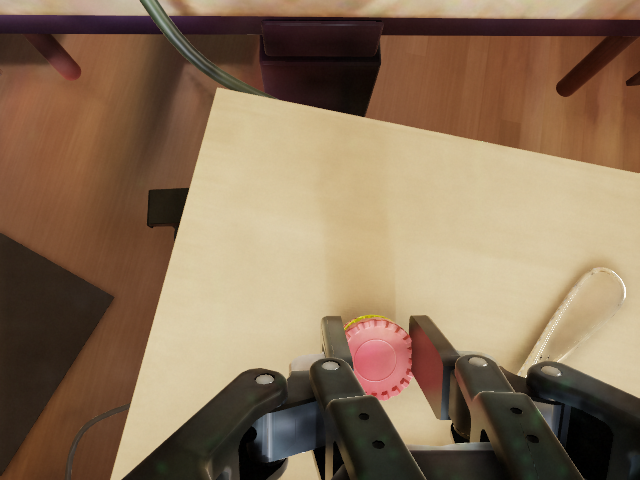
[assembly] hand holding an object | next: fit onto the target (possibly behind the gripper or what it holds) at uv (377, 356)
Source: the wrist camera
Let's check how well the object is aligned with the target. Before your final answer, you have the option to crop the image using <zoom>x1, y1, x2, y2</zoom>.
<zoom>260, 280, 420, 440</zoom>
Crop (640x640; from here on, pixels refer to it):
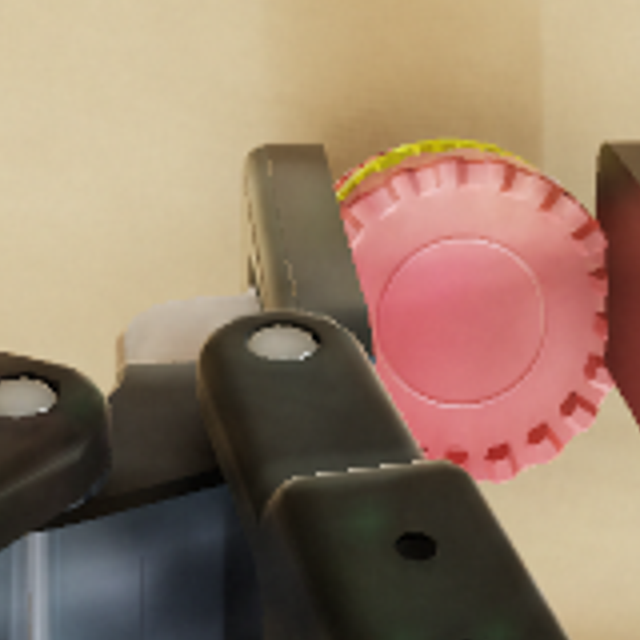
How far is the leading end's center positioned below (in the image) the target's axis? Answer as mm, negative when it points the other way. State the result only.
-0.5
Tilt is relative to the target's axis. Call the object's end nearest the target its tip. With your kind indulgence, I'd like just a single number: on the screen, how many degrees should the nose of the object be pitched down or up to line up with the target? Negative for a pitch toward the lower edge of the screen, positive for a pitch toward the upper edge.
-15°
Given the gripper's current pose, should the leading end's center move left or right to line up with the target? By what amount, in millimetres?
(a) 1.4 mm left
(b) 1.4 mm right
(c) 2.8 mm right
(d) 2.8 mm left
c
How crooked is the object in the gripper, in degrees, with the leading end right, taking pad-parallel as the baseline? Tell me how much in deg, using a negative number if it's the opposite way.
0
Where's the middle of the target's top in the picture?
(468, 307)
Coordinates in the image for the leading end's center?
(455, 307)
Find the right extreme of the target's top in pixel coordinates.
(623, 307)
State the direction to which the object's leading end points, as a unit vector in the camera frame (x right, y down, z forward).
[-0.06, -0.06, 1.00]
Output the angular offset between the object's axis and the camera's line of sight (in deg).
21°
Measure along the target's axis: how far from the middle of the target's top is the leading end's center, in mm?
Can't tell exactly from nearly end-on: about 2 to 21 mm. A look from the side would help.
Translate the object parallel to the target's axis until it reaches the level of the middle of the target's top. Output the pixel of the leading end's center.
(441, 302)
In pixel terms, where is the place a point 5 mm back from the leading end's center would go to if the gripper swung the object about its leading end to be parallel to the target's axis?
(463, 311)
